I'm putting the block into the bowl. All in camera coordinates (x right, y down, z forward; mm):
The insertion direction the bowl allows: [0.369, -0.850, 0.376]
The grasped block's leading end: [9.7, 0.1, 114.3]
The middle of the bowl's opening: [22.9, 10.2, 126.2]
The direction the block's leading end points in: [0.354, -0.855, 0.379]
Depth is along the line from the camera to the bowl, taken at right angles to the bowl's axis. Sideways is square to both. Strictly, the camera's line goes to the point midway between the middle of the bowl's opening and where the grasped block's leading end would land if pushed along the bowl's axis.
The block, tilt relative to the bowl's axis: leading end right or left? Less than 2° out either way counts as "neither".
neither
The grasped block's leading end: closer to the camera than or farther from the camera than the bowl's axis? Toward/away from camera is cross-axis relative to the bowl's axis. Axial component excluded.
closer
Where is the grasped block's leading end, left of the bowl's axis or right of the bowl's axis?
left
